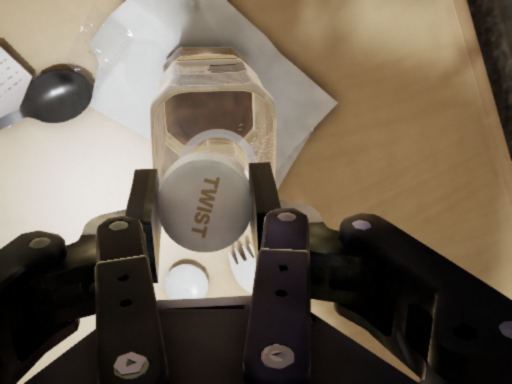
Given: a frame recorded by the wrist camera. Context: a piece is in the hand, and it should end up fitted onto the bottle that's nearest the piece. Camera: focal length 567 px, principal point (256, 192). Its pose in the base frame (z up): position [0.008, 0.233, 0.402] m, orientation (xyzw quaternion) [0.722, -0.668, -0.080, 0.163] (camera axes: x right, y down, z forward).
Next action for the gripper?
Swing the piece's back end 13.9° further from the camera, pivoting on its leading end. Move the piece 5.9 mm to the right and 2.9 mm further from the camera. Then push it straight on.
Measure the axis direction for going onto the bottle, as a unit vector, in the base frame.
[0.00, 0.00, -1.00]
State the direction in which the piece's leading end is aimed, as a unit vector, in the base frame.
[-0.24, -0.04, -0.97]
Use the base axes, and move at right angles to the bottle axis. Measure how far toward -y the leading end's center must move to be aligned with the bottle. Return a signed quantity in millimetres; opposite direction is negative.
6.3
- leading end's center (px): (204, 197)
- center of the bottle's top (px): (220, 183)
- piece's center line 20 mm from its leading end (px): (204, 205)
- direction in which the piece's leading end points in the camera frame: [-0.09, -0.11, 0.99]
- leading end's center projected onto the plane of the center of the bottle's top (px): (203, 178)
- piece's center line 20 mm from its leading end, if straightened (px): (206, 220)
